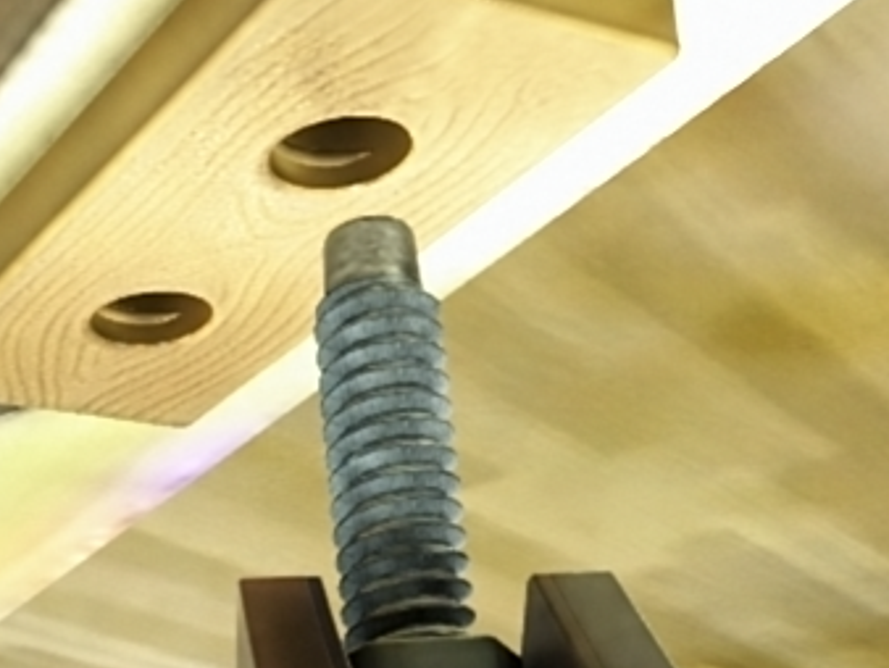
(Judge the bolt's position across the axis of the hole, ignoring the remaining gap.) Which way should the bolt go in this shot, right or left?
It should go left.
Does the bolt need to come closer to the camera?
No.
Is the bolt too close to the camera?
Yes.
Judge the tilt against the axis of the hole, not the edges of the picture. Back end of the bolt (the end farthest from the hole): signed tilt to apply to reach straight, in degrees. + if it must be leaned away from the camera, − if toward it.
3°
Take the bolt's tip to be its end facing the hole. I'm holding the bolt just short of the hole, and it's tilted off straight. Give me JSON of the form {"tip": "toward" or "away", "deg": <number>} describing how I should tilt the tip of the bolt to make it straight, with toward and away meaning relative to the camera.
{"tip": "toward", "deg": 3}
